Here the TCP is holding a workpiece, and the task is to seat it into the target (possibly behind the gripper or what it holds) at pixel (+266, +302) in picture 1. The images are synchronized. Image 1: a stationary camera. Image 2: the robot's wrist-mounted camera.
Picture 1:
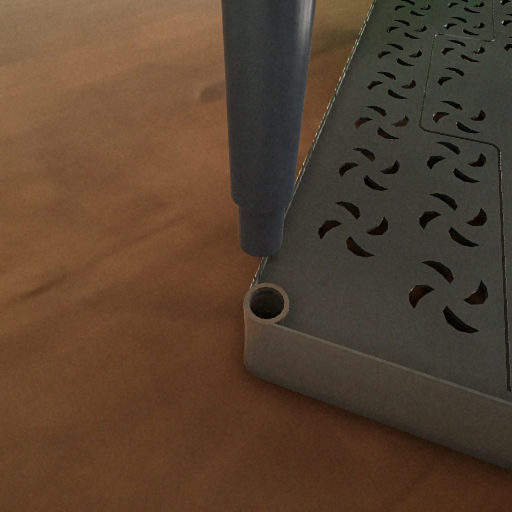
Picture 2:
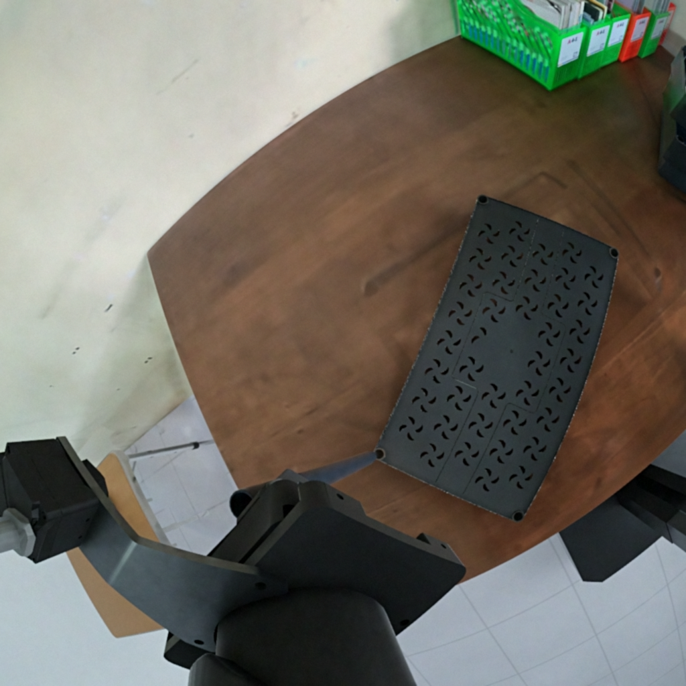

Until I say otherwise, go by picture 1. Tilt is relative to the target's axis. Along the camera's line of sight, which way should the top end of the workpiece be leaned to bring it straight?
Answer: Toward the camera
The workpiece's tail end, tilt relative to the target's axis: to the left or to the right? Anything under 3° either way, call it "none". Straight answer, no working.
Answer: none
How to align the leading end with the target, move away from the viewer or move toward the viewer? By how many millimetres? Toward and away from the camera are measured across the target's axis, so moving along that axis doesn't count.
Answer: 3.1 mm toward
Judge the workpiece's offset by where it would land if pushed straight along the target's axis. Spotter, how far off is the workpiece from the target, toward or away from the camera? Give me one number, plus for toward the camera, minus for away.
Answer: -3.1 mm
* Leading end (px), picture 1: [260, 241]
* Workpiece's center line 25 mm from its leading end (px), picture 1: [262, 168]
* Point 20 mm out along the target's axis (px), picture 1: [267, 272]
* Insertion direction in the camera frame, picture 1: [0.00, 0.57, 0.82]
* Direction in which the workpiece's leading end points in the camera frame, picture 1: [-0.01, 0.66, 0.75]
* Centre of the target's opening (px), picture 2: [378, 454]
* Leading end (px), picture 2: [371, 456]
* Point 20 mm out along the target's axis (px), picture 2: [375, 457]
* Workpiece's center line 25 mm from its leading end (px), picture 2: [366, 458]
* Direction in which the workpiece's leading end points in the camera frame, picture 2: [0.29, 0.23, 0.93]
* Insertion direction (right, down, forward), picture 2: [0.31, 0.12, 0.94]
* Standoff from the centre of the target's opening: 32.3 mm
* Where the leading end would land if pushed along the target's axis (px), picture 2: [377, 451]
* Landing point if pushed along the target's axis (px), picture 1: [259, 294]
